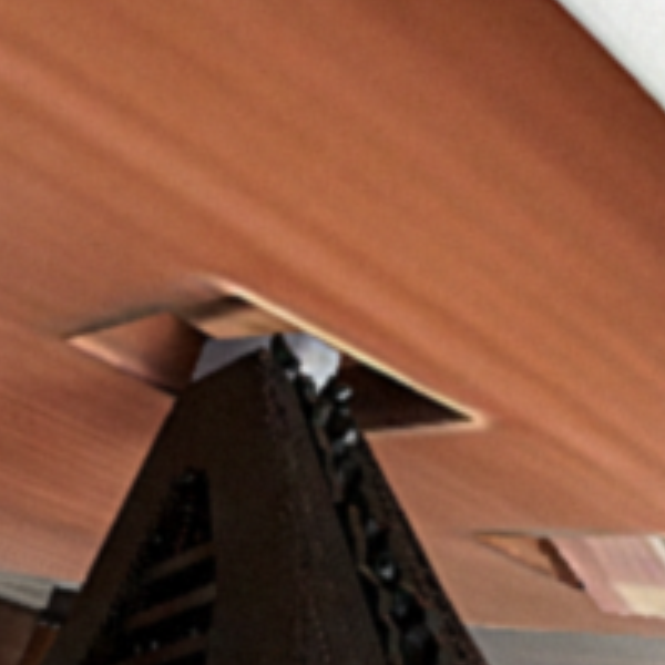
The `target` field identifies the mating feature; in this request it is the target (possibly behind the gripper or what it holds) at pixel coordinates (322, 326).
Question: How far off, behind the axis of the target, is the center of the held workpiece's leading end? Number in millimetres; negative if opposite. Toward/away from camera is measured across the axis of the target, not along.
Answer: 0

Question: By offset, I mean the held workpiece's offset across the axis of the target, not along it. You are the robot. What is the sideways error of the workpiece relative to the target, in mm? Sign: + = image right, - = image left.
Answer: -5 mm

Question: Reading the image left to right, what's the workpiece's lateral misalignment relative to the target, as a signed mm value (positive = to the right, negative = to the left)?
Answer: -5 mm

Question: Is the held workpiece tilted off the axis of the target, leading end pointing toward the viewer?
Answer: yes

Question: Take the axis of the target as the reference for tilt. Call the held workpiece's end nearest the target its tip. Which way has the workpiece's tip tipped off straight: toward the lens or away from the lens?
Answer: Toward the lens, by 4°.

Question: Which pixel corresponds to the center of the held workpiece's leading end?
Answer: (274, 344)

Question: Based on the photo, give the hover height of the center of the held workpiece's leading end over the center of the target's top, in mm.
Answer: 4

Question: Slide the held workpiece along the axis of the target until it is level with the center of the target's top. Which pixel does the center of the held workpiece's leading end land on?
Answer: (282, 314)
